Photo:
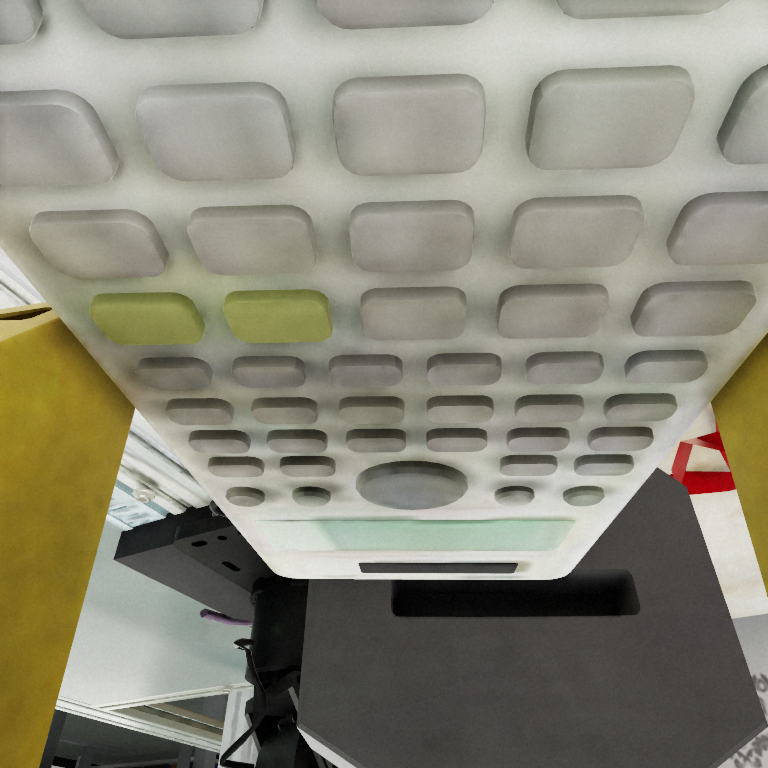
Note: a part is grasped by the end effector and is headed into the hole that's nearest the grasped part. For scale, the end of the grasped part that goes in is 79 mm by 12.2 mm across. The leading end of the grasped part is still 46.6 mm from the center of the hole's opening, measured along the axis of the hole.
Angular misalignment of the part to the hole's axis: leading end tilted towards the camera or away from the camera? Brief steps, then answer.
Leading end at (419, 559)
50 mm back along its center line: (418, 495)
If it were straight, that would be at (420, 460)
The difference has a component of 33.2 px towards the camera
At about 4.13 px/mm, that's 33.2 / 4.13 = 8.0 mm
Its back end leans asin(8.0 / 50) = 9° that way, so its leading end points away from the camera
Answer: away
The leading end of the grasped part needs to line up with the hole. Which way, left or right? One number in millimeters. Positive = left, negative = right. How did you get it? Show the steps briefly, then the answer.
Leading end at (419, 559), hole at (513, 592)
Gap along the axis ≈ 46.6 mm
Pushed straight in, it lands at (418, 618)
Its miss has a component of 88.8 px left
Scale that way ≈ 3.03 px/mm
Offset = 88.8 / 3.03 = 29.3 mm
Answer: -29.3
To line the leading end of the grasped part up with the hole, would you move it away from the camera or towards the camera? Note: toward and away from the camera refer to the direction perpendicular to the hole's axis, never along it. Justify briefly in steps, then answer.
Leading end at (419, 559), hole at (513, 592)
Gap along the axis ≈ 46.6 mm
Pushed straight in, it lands at (418, 618)
Its miss has a component of 46.6 px towards the camera
Scale that way ≈ 2.92 px/mm
Offset = 46.6 / 2.92 = 16.0 mm
Answer: away
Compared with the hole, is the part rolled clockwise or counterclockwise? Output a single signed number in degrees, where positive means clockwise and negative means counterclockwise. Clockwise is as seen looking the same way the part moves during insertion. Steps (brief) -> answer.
Across its leading end, its midline runs from (289, 558) to (552, 559)
Matched to the hole, that would run from (289, 561) to (551, 557)
So it's rolled about 1° clockwise
Answer: 1
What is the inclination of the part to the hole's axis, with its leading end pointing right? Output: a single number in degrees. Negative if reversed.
-1
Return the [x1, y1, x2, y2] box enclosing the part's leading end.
[287, 538, 554, 581]
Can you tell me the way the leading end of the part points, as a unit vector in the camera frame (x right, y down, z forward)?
[0.05, 0.50, 0.86]
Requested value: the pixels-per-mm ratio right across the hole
3.0
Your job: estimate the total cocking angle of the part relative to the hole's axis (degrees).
9
